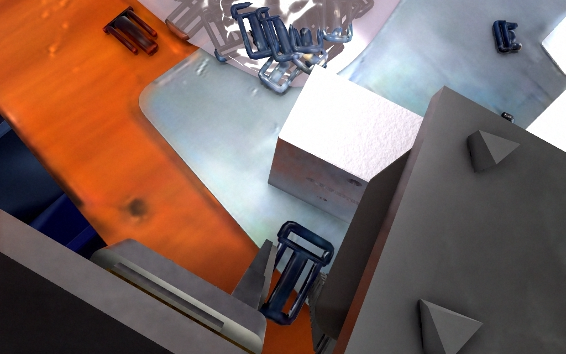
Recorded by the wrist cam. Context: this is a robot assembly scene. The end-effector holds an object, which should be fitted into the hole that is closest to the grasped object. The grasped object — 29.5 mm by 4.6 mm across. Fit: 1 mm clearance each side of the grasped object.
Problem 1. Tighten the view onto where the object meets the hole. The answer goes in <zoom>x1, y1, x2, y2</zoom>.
<zoom>170, 80, 430, 340</zoom>
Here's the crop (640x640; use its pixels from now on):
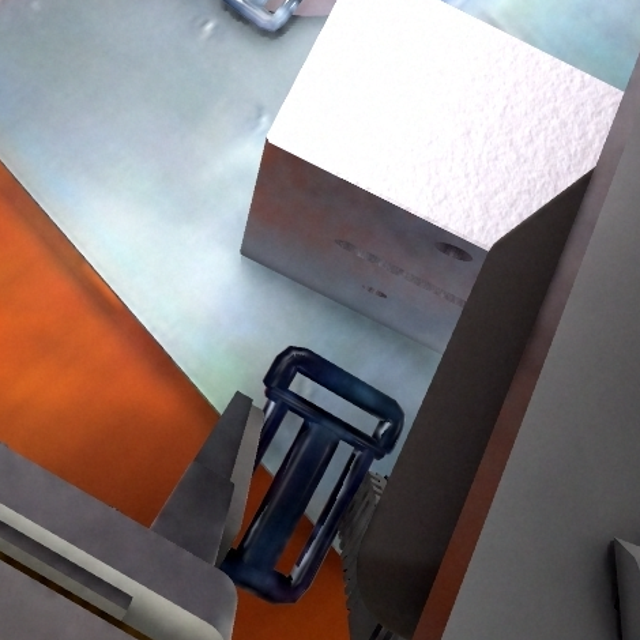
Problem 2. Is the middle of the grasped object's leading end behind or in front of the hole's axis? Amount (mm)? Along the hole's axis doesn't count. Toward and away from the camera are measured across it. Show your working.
Leading end at [350, 374], hole at [406, 275]
Gap along the axis ≈ 22.0 mm
Pushed straight in, it lands at [396, 274]
Its miss has a component of 2.6 px away from the viewer
Scale that way ≈ 1.15 px/mm
Offset = 2.6 / 1.15 = 2.3 mm
Answer: 2.3 mm behind
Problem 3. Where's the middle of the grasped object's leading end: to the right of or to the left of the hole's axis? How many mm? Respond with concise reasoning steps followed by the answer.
Leading end at [350, 374], hole at [406, 275]
Gap along the axis ≈ 22.0 mm
Pushed straight in, it lands at [396, 274]
Its miss has a component of 9.1 px to the left
Scale that way ≈ 5.1 px/mm
Offset = 9.1 / 5.1 = 1.8 mm
Answer: 1.8 mm left
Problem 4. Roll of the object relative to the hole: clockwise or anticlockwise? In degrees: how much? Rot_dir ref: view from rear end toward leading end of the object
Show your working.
Across its leading end, its midline runs from [292, 339] to [407, 407]
Matched to the hole, that would run from [289, 339] to [412, 409]
So it's rolled about 11° clockwise
Answer: 11 degrees clockwise
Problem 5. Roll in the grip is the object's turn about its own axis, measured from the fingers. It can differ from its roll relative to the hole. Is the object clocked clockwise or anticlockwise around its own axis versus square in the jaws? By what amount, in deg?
12 degrees clockwise
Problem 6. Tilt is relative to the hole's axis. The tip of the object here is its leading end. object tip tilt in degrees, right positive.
3
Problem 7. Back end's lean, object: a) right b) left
b
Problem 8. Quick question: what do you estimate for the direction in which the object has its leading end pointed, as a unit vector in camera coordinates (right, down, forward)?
[0.49, -0.85, 0.19]
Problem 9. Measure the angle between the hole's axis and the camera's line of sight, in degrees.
77
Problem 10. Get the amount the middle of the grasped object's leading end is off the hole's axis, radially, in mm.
2.9
